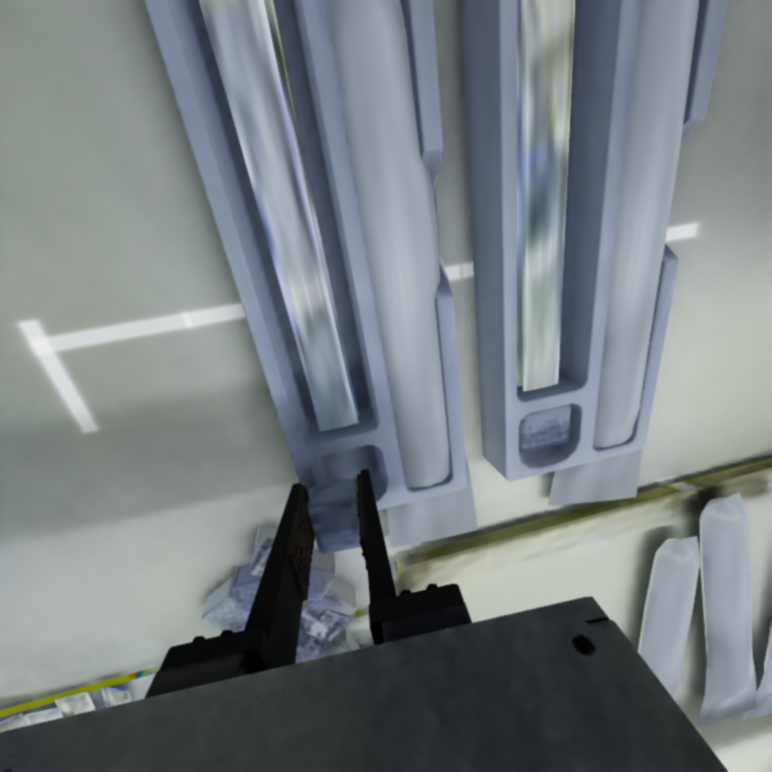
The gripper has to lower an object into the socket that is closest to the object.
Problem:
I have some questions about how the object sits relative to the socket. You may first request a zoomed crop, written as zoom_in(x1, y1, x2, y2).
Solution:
zoom_in(260, 420, 430, 590)
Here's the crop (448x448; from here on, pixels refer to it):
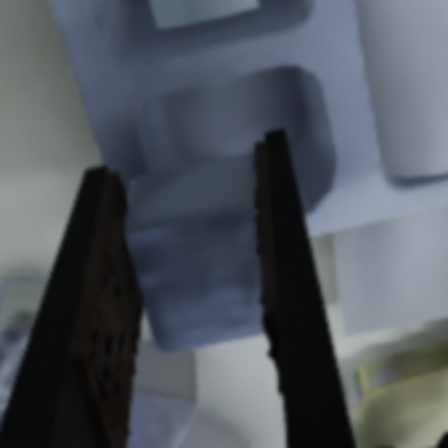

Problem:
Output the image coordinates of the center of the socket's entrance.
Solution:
(239,153)

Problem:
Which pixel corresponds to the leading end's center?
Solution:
(211,221)

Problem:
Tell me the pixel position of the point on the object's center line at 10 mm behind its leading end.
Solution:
(210,256)

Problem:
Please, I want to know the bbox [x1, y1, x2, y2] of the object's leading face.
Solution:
[127, 147, 288, 291]

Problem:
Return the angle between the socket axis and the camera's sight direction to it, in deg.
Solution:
38°

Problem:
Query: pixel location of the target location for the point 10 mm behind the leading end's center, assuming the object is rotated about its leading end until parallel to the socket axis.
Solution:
(213,257)

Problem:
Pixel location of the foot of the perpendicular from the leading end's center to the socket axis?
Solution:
(240,161)

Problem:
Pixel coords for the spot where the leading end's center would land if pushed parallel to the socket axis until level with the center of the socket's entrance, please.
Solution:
(210,212)

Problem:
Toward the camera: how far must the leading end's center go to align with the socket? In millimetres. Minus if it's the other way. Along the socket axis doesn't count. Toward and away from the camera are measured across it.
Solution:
+14.2

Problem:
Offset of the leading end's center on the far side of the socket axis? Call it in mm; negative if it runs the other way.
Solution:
+14.2

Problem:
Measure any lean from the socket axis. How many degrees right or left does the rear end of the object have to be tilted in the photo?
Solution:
3° right.

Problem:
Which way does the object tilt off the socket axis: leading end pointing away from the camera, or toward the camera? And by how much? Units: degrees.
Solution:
away, 1°

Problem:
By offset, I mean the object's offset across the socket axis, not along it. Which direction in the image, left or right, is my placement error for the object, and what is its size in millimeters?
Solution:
Left, 7.0 mm

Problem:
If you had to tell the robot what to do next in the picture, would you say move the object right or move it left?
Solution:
I'd say move it right.
